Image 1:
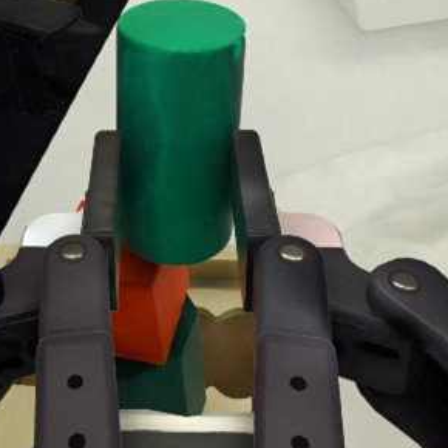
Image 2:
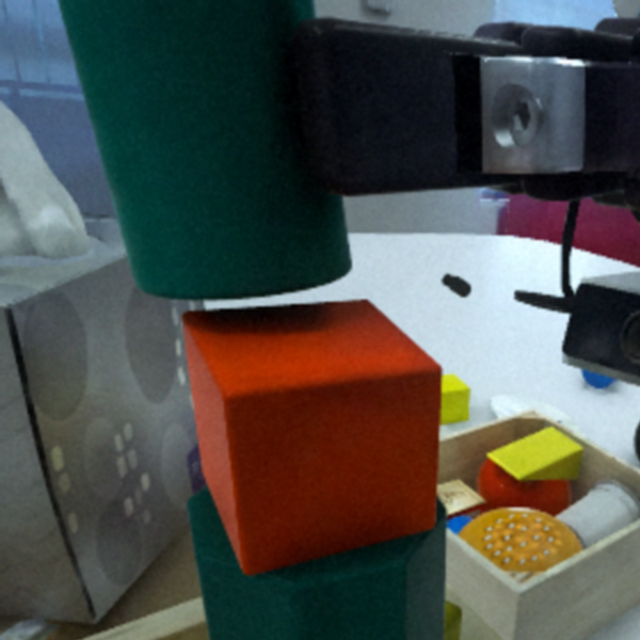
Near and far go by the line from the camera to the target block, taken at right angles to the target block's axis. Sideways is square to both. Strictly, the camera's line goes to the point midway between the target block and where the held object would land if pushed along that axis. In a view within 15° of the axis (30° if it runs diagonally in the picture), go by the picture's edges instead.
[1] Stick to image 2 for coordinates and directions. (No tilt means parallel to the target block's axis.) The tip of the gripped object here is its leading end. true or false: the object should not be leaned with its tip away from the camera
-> false
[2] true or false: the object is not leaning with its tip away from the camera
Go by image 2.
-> true
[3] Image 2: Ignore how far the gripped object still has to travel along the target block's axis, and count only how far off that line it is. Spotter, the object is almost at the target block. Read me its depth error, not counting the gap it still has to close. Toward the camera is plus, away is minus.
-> -15 mm
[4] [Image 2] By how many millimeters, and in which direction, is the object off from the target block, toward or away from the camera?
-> 15 mm away from the camera
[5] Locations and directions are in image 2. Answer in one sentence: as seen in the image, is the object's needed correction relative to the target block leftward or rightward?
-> Its needed correction is rightward.
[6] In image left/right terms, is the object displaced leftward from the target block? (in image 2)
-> Yes
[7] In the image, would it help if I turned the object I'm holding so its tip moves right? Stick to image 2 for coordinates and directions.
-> No
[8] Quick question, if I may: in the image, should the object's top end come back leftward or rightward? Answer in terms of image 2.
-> It should come back 7° rightward.
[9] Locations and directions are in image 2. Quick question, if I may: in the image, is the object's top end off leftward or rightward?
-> It is off 7° leftward.
